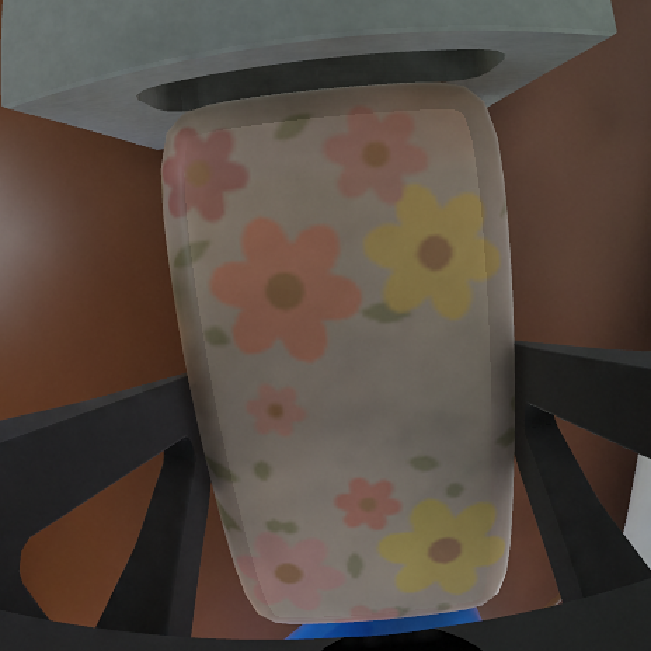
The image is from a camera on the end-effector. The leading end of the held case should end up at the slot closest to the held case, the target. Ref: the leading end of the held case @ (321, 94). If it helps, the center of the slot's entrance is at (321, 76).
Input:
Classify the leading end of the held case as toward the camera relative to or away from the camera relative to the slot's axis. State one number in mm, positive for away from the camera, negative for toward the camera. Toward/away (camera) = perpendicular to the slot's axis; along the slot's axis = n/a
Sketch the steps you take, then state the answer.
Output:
Leading end at (321, 94), slot at (321, 76)
Gap along the axis ≈ 1.6 mm
Pushed straight in, it lands at (320, 85)
Its miss has a component of 8.4 px away from the camera
Scale that way ≈ 1.4 px/mm
Offset = 8.4 / 1.4 = 6.0 mm
Final answer: 6.0
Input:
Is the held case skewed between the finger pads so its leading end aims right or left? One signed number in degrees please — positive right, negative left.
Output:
0
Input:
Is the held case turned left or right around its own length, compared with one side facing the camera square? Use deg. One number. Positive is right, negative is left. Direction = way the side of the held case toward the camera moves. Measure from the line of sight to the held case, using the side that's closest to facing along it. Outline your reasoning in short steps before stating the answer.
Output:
Across its leading end, its midline runs from (189, 113) to (457, 84)
Square to the camera, that would run from (188, 112) to (456, 85)
So it's rolled about 2° left
Final answer: -2
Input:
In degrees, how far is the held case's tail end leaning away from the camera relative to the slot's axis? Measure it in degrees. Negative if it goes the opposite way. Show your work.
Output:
If it were straight, the held case would be seen about 77° from end-on
It's seen about 77° from end-on
Its tail end leans 77 - 77 = 0°
Final answer: 0
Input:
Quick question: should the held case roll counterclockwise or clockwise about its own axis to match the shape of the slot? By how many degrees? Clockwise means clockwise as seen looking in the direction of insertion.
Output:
clockwise, 2°
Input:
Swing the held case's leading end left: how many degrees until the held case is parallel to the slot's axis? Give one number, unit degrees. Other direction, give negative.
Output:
1
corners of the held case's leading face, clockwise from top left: (175, 105), (467, 72), (448, 93), (202, 120)
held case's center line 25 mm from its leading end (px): (336, 234)
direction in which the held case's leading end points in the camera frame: [-0.10, -0.98, -0.19]
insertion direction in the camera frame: [-0.11, -0.97, -0.20]
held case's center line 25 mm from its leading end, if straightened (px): (337, 233)
